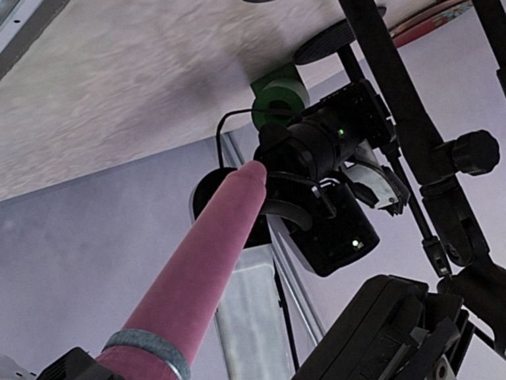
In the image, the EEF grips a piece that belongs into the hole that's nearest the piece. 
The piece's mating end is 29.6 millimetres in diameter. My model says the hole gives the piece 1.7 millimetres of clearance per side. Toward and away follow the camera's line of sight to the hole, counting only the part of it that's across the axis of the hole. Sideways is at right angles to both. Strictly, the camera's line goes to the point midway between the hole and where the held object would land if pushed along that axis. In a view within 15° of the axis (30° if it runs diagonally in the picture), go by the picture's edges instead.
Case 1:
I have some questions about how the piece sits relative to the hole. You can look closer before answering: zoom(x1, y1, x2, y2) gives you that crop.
zoom(140, 30, 410, 300)
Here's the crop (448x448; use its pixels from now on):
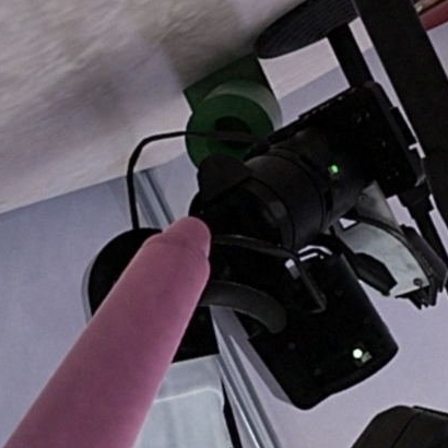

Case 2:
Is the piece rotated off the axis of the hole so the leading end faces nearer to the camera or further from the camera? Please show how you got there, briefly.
If it were straight, the piece would be seen about 23° from end-on
It's seen about 33° from end-on
Its rear end leans 33 - 23 = 10° further from the camera, so its leading end points nearer to the camera
So: Nearer

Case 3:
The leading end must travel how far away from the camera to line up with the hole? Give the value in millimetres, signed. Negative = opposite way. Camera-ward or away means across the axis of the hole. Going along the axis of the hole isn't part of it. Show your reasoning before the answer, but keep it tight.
Leading end at (191, 232), hole at (229, 139)
Gap along the axis ≈ 210.2 mm
Pushed straight in, it lands at (251, 125)
Its miss has a component of 23.7 px nearer to the camera
Scale that way ≈ 1.44 px/mm
Offset = 23.7 / 1.44 = 16.5 mm
So: 16.5
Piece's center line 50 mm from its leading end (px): (156, 297)
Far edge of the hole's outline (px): (217, 159)
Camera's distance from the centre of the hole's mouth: 52.5 cm
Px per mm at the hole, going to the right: 1.5
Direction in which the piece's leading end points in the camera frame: [0.27, -0.52, 0.82]
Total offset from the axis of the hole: 18.4 mm
